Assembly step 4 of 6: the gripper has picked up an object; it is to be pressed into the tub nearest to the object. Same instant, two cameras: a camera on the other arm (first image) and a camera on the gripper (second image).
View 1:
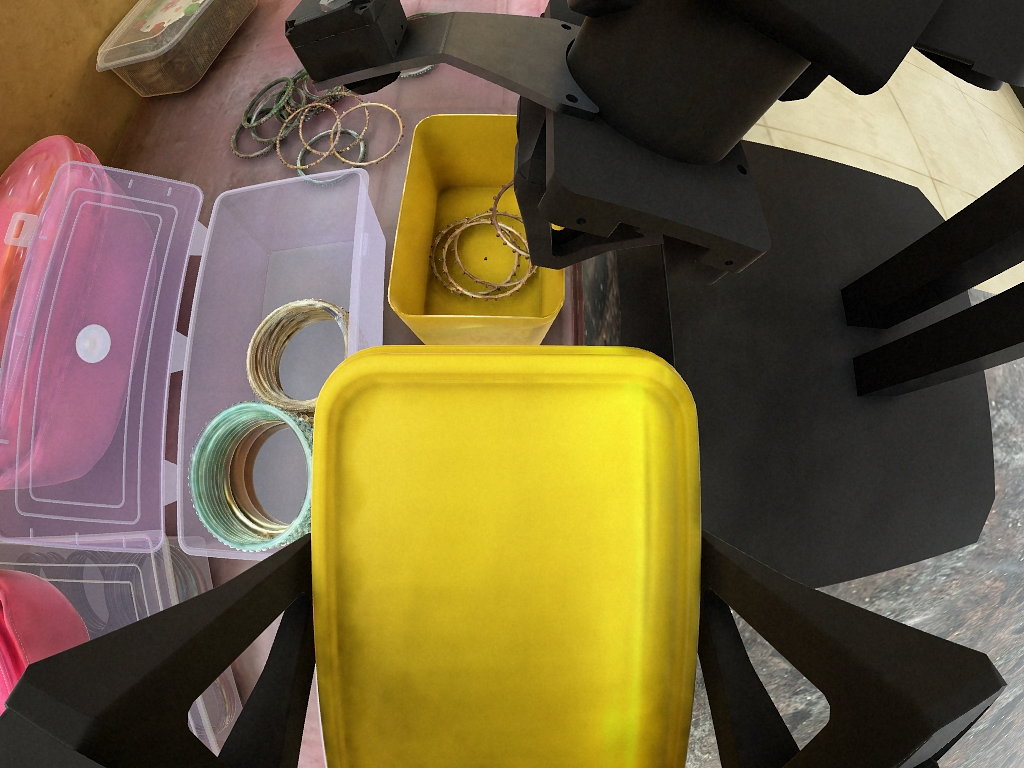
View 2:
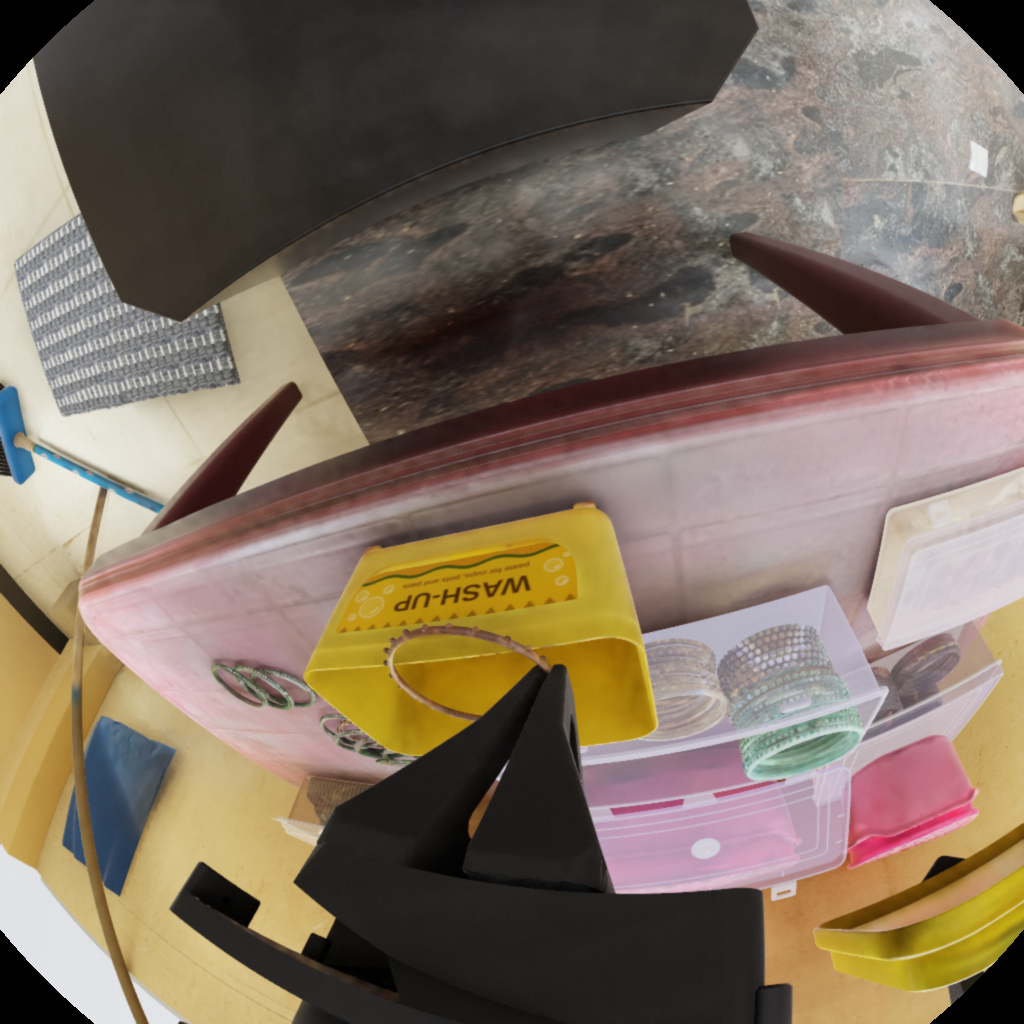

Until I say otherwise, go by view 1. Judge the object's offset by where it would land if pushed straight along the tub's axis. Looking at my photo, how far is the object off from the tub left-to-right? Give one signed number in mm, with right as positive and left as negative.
+34 mm

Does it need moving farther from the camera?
Yes.

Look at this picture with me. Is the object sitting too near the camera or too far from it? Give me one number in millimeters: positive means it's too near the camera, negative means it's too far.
+8 mm

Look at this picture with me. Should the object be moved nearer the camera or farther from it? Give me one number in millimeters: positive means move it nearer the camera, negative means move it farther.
-8 mm

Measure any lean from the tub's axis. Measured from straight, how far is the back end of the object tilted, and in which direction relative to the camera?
5°, away from the camera

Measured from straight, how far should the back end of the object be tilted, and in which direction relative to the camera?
5°, toward the camera

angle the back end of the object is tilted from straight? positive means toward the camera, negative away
-5°

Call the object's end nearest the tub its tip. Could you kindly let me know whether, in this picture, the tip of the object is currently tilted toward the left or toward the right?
The tip is tilted toward the left.

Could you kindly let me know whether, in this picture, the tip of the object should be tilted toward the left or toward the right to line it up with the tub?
The tip should be tilted toward the right.

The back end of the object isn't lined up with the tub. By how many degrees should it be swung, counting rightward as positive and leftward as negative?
-2°
